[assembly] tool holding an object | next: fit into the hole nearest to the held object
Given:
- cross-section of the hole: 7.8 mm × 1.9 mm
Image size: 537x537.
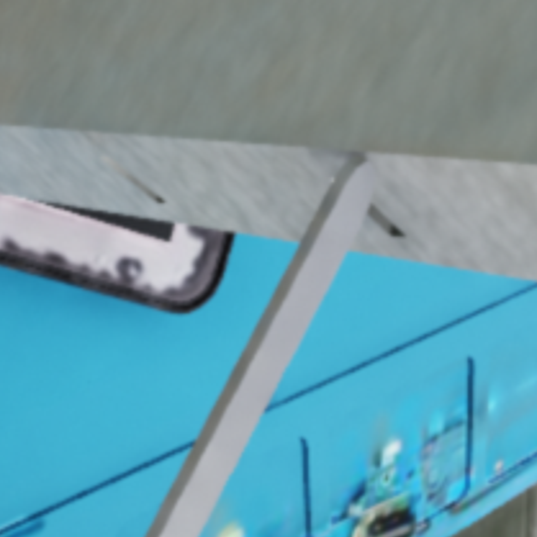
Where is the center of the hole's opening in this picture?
(369, 209)
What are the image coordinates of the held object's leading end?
(368, 164)
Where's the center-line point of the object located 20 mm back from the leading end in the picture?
(227, 432)
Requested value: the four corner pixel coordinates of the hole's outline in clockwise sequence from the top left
(329, 178), (348, 180), (408, 238), (389, 235)
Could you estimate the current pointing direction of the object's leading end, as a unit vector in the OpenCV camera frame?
[0.46, -0.88, 0.10]
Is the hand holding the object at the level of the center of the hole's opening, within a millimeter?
yes
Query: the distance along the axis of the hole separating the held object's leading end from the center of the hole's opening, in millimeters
0 mm
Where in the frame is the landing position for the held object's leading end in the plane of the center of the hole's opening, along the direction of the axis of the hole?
(371, 158)
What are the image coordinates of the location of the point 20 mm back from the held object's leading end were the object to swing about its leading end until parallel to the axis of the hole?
(229, 433)
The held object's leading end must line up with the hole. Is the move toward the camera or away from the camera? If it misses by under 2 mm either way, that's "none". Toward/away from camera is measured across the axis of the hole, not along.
away
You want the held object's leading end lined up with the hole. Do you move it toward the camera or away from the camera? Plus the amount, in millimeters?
away, 9 mm
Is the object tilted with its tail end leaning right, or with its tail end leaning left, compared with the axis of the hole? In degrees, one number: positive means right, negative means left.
0
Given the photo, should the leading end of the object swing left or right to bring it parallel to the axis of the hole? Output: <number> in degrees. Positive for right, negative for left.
0
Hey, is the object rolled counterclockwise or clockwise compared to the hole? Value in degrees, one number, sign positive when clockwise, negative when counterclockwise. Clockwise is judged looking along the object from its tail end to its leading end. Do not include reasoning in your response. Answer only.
31
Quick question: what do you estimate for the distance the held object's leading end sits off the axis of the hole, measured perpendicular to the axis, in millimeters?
9 mm
